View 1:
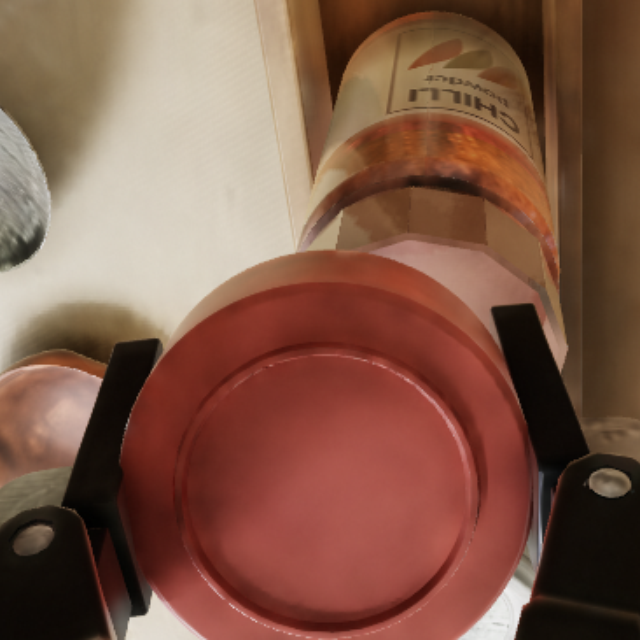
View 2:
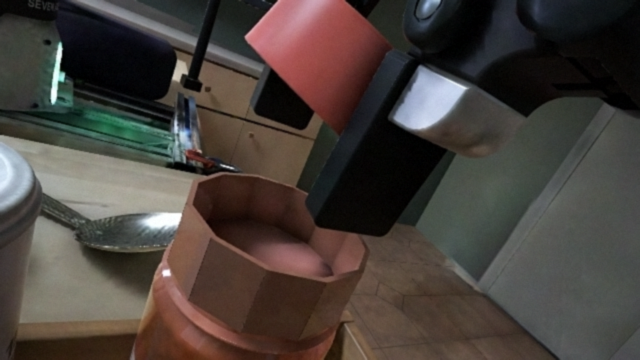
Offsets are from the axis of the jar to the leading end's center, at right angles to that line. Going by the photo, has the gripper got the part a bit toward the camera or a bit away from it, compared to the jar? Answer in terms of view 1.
A bit toward the camera, 3.8 mm.
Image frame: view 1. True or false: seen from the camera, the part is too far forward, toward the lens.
True
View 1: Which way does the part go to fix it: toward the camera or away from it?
Away from the camera, 3.8 mm.
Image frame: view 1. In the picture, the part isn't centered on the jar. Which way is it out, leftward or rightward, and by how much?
Leftward, 13.2 mm
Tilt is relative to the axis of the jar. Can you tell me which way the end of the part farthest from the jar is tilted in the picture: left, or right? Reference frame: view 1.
Right
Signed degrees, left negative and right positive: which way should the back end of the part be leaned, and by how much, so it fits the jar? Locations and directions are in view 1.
-3°
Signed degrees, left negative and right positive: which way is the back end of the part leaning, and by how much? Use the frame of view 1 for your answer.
+3°
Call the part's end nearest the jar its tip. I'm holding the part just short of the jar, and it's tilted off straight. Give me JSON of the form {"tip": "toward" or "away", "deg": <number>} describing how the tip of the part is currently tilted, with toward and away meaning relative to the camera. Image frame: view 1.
{"tip": "away", "deg": 22}
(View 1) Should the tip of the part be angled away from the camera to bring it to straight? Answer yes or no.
no
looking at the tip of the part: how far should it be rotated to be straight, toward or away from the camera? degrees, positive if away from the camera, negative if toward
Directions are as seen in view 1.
-22°
